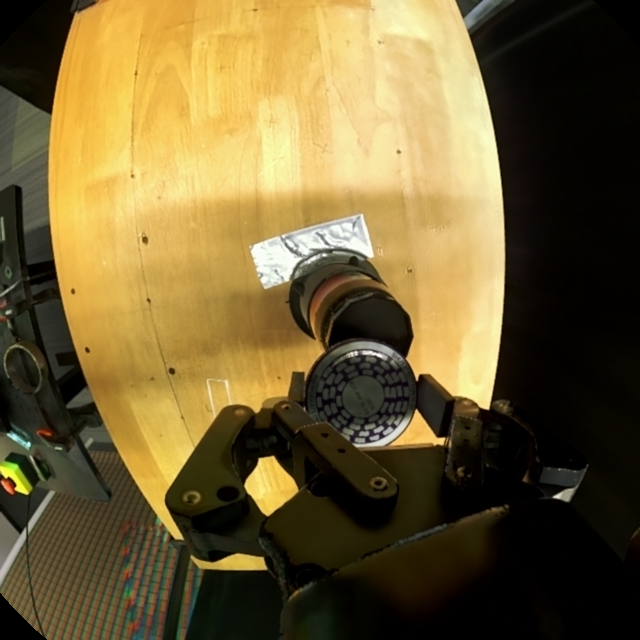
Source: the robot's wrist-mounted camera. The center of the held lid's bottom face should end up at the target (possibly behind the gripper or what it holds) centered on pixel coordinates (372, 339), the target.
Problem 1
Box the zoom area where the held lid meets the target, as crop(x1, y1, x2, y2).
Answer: crop(230, 250, 500, 520)
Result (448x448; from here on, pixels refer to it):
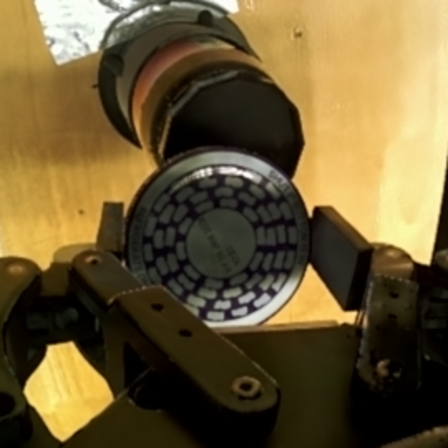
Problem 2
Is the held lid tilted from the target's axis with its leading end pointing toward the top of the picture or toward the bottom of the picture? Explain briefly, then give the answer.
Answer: Leading end at (217, 241)
10 mm back along its center line: (223, 244)
If it were straight, that would be at (224, 256)
The difference has a component of 10.7 px toward the top of the picture
At about 2.52 px/mm, that's 10.7 / 2.52 = 4.2 mm
Its back end leans asin(4.2 / 10) = 25° that way, so its leading end points toward the bottom of the picture
=> down
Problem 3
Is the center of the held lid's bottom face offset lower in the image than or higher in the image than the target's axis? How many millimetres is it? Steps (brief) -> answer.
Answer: Leading end at (217, 241), target at (236, 149)
Gap along the axis ≈ 32.4 mm
Pushed straight on, it lands at (198, 201)
Its miss has a component of 50.5 px toward the bottom of the picture
Scale that way ≈ 2.26 px/mm
Offset = 50.5 / 2.26 = 22.3 mm
=> lower, 22.3 mm
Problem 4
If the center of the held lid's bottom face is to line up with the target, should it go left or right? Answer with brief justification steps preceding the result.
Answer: Leading end at (217, 241), target at (236, 149)
Gap along the axis ≈ 32.4 mm
Pushed straight on, it lands at (198, 201)
Its miss has a component of 35.8 px left
Scale that way ≈ 2.38 px/mm
Offset = 35.8 / 2.38 = 15.0 mm
=> right
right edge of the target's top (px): (304, 145)
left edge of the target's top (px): (162, 152)
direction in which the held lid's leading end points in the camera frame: [-0.06, 0.15, 0.99]
